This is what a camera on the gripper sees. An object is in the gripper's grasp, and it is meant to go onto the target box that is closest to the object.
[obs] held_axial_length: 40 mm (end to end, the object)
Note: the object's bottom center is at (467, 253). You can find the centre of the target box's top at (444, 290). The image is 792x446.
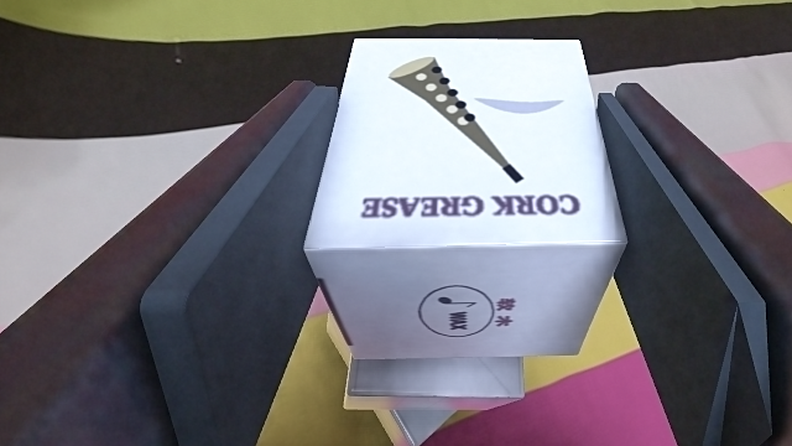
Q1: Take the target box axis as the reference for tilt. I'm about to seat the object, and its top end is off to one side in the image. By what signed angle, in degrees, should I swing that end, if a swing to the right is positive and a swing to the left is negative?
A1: 13°
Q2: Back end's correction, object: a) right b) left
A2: a
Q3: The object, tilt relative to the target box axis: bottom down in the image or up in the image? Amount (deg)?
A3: down, 9°
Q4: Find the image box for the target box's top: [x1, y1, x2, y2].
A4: [345, 196, 526, 399]
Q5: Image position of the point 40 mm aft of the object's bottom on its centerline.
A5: (467, 118)
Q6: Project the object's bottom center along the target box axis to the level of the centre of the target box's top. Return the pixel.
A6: (441, 290)
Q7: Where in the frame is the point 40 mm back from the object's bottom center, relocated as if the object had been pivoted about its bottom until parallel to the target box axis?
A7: (532, 160)
